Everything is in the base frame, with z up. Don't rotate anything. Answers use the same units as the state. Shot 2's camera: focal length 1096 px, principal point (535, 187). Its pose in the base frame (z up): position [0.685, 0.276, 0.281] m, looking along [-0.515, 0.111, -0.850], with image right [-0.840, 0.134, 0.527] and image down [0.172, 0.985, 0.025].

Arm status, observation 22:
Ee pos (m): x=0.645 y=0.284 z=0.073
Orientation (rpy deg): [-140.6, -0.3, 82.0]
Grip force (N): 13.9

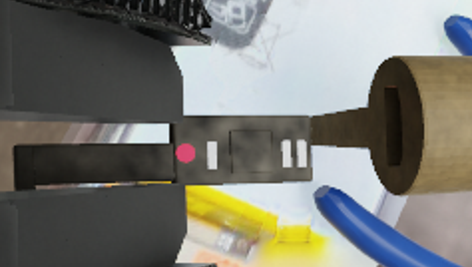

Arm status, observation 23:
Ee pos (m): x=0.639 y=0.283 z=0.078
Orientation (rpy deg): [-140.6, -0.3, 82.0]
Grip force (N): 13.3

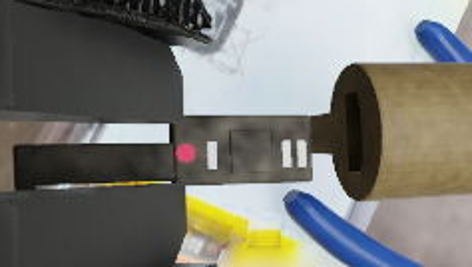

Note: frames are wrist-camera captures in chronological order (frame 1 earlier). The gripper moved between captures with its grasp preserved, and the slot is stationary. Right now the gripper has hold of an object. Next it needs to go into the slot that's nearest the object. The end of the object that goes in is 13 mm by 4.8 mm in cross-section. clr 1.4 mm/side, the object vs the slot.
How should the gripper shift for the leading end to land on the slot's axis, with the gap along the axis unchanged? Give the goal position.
x=0.639 y=0.280 z=0.080

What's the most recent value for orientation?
[-140.6, -0.3, 82.0]

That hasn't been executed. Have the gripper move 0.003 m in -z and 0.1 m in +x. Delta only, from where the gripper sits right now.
x=0.100 y=0.000 z=-0.003

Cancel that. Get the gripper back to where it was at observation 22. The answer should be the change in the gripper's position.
x=0.006 y=0.001 z=-0.005
